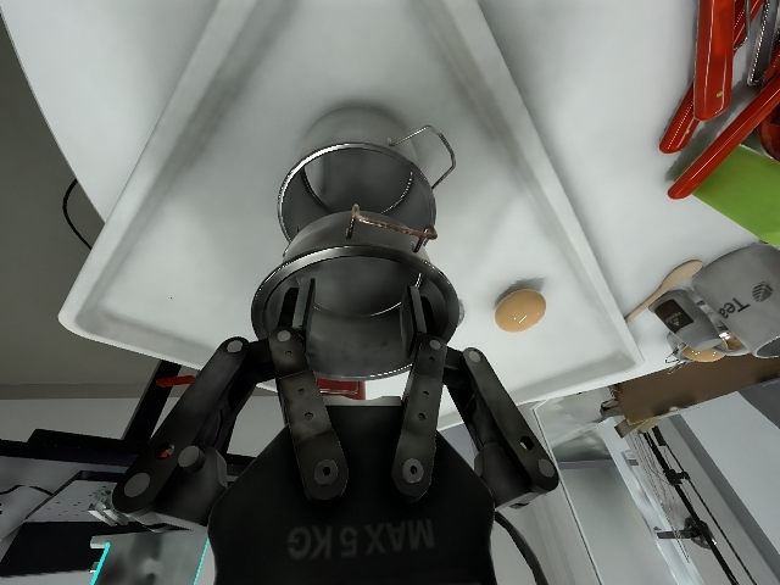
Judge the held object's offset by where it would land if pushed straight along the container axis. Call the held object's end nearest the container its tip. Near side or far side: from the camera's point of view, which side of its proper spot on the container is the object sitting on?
Far side
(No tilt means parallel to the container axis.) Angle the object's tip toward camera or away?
toward
